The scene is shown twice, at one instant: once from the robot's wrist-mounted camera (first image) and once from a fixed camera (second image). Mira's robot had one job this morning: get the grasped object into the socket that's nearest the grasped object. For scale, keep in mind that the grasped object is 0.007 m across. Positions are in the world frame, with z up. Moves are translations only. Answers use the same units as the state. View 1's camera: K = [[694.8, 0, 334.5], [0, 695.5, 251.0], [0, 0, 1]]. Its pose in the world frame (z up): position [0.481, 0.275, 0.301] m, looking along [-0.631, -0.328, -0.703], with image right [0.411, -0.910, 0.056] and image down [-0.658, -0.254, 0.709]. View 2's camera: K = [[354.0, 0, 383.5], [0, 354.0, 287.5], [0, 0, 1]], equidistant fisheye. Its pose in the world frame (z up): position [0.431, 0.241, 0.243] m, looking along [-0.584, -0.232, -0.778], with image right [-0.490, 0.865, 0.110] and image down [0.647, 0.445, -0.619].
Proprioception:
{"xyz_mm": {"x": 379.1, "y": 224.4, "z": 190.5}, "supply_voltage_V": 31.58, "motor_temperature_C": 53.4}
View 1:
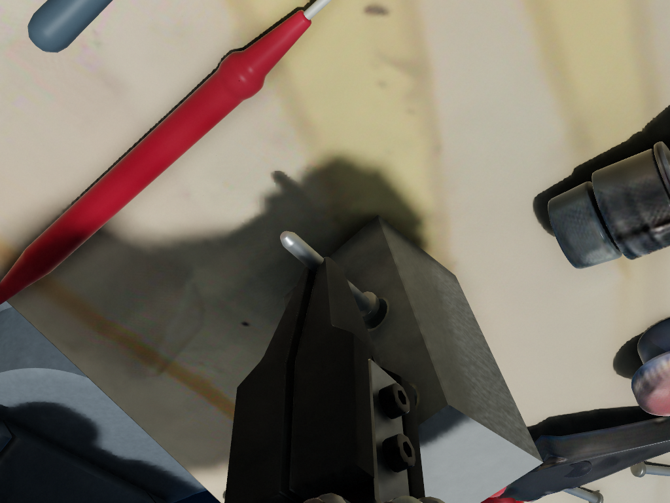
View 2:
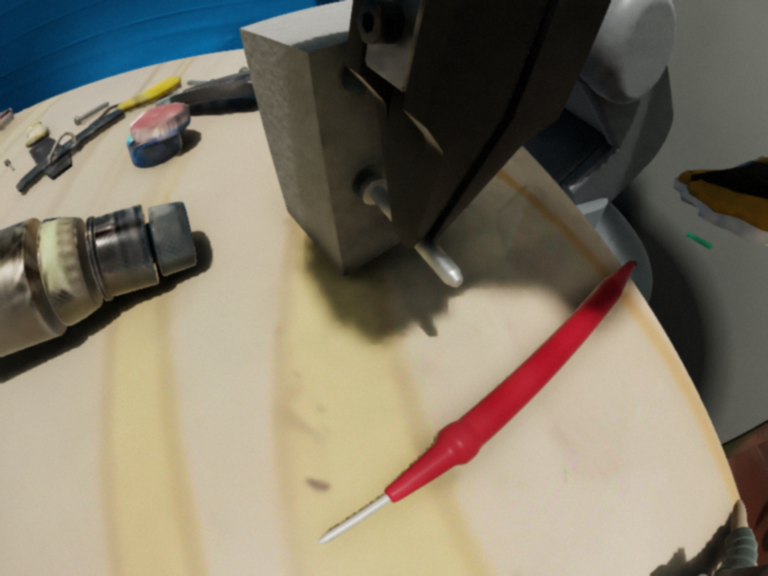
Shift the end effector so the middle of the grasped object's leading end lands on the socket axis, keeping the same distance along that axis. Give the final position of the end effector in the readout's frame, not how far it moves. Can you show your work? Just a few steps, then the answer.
Now at {"x": 379.1, "y": 224.4, "z": 190.5}
Move by {"x": -0.5, "y": 0.2, "z": -0.5}
x: 379.1 - 0.5 = 378.6
y: 224.4 + 0.2 = 224.6
z: 190.5 - 0.5 = 190.0
=> {"x": 378.6, "y": 224.6, "z": 190.0}
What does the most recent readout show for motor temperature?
53.4 C
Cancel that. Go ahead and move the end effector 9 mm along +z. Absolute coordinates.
{"x": 379.1, "y": 224.4, "z": 199.5}
